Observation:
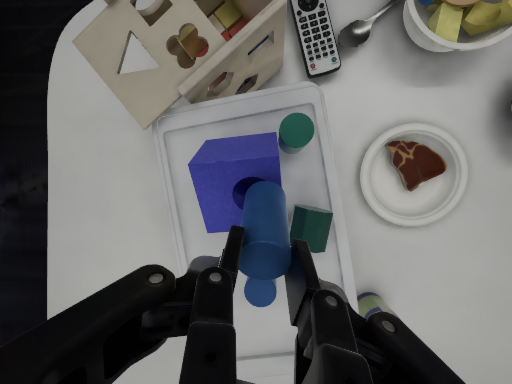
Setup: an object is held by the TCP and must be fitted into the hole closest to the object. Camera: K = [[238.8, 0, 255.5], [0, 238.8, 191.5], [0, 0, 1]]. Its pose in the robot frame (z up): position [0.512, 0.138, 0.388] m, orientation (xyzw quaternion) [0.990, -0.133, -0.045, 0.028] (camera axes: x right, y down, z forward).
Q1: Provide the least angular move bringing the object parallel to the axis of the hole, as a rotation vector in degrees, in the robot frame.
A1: [-3, 2, 0]
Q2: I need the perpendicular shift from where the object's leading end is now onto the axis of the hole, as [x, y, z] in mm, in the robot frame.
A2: [-9.1, 2.5, 0.3]
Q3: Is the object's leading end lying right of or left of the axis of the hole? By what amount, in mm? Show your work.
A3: Leading end at (265, 198), hole at (252, 195)
Gap along the axis ≈ 3.8 mm
Pushed straight in, it lands at (265, 195)
Its miss has a component of 12.7 px right
Scale that way ≈ 1.35 px/mm
Offset = 12.7 / 1.35 = 9.4 mm
Answer: right, 9.4 mm
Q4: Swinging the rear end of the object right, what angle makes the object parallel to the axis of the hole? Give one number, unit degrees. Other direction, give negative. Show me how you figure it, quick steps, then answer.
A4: Leading end at (265, 198)
50 mm back along its center line: (263, 248)
If it were straight, that would be at (264, 244)
The difference has a component of 0.8 px left
At about 1.82 px/mm, that's 0.8 / 1.82 = 0.4 mm
Its rear end leans asin(0.4 / 50) = 0° that way
Answer: 0
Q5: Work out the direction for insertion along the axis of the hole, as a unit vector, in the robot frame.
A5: [0.08, 0.42, -0.90]
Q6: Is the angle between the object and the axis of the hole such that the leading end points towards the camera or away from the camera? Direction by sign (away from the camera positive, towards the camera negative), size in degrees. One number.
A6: -3
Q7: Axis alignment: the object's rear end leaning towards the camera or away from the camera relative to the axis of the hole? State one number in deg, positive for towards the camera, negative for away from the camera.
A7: -3
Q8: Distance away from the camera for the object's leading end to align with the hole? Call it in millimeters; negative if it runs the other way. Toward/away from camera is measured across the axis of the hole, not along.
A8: 0.7
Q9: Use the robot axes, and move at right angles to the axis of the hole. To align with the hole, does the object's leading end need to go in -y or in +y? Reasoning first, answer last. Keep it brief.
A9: Move right ≈ -9.4 mm, along [0.94, -0.32, -0.06]
Move away from the camera ≈ 0.7 mm, along [-0.32, -0.85, -0.42]
y: -9.4 × -0.32 + 0.7 × -0.85 = 2.4 mm
Answer: +y
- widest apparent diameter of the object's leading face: 41 px
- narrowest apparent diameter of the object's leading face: 33 px
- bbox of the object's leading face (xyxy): [245, 180, 285, 213]
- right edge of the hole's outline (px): (273, 196)
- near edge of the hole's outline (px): (253, 176)
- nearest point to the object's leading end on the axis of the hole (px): (252, 198)
